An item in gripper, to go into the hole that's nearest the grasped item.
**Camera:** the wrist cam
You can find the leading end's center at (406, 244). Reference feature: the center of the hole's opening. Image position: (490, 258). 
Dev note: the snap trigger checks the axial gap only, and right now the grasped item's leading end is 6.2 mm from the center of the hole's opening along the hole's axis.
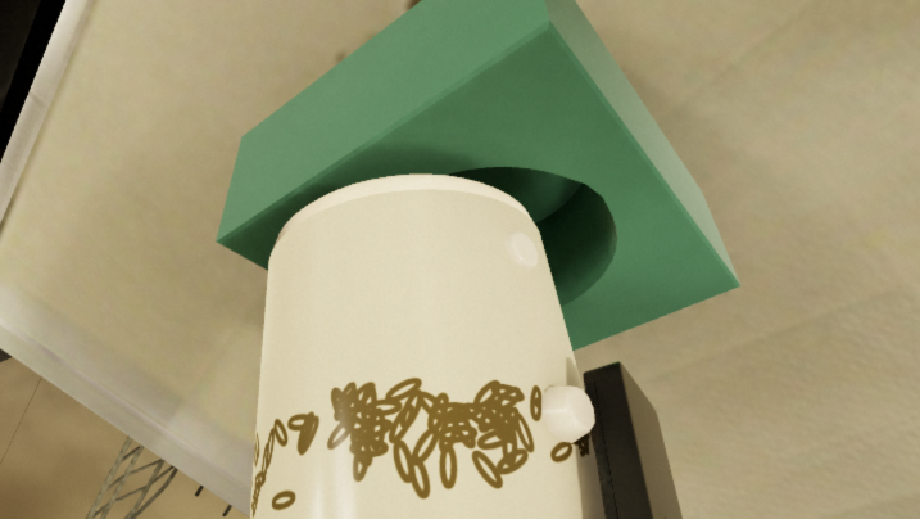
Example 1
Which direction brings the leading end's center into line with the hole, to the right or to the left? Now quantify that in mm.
20.5 mm right
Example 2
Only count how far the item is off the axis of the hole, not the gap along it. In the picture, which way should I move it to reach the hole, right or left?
right
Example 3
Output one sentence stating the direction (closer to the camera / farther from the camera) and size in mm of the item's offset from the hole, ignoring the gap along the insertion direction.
The item is 15.5 mm closer to the camera.
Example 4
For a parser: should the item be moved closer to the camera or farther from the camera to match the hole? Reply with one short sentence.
It should be moved farther from the camera.
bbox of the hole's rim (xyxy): [361, 166, 617, 325]
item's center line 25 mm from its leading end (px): (417, 344)
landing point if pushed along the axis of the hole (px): (406, 224)
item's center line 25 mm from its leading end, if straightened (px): (407, 337)
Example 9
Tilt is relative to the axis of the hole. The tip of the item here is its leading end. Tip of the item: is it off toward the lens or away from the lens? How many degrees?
Toward the lens, 10°
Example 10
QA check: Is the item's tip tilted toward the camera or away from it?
The tip is tilted 10° toward the camera.
